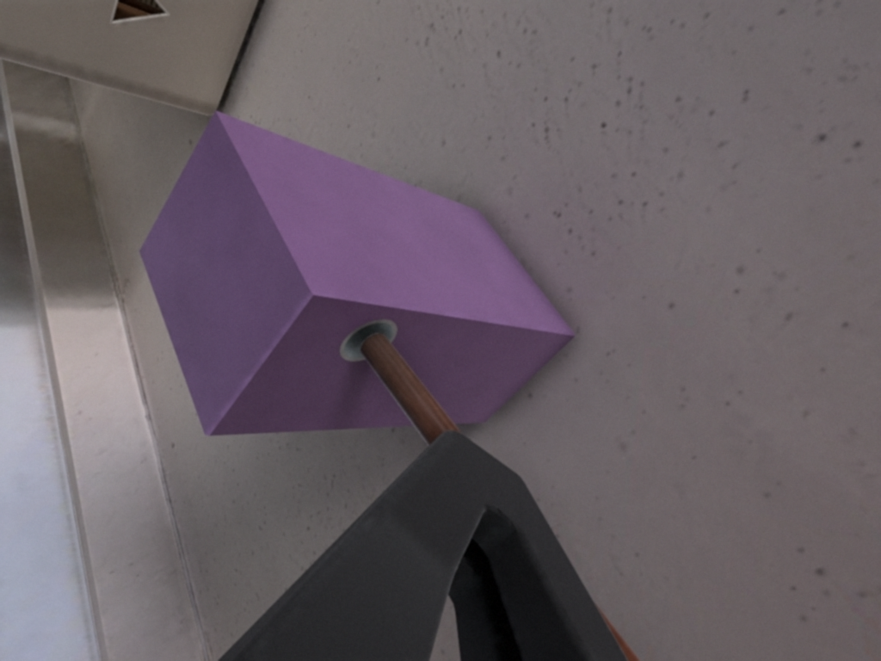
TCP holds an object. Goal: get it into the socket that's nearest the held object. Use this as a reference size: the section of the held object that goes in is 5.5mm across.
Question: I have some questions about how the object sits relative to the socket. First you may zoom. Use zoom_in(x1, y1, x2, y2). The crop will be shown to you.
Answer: zoom_in(330, 300, 460, 430)
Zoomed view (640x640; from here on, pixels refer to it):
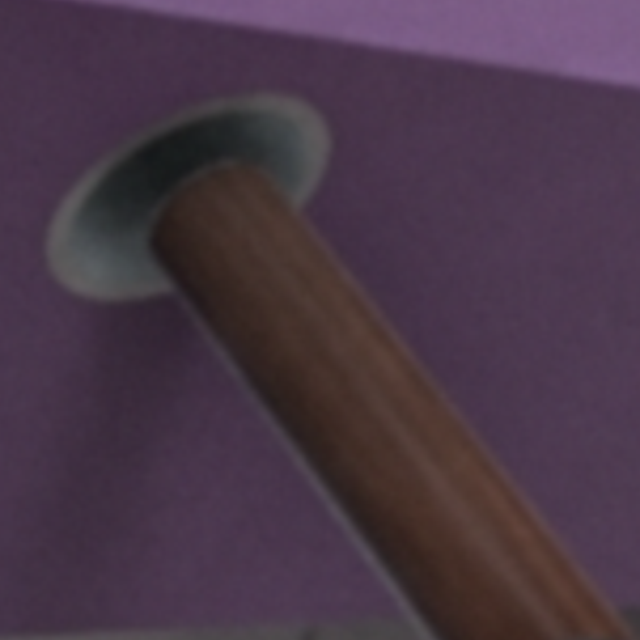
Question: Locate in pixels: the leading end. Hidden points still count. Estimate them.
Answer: (195, 197)
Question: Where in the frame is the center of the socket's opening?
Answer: (190, 199)
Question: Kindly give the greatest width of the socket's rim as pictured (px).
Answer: 264 px
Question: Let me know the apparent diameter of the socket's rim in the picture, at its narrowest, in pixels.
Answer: 136 px
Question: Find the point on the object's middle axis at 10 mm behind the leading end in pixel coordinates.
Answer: (370, 428)
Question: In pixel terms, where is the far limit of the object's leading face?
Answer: (207, 221)
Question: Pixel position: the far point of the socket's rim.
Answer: (222, 256)
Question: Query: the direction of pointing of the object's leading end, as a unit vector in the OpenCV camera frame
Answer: [-0.60, -0.74, 0.32]
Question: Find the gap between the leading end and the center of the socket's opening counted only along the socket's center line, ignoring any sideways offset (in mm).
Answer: 1 mm
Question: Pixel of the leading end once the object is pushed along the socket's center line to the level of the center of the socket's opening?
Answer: (189, 185)
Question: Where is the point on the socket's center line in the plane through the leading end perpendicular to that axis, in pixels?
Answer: (197, 210)
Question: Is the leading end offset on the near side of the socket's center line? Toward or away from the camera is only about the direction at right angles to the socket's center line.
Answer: yes
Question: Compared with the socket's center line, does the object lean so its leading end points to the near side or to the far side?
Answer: near side
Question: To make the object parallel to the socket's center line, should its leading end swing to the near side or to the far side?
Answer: far side
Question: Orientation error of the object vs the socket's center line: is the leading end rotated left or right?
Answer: left
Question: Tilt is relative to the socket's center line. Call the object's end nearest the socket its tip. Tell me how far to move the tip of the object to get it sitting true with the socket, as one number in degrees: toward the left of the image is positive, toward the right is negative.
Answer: -7°
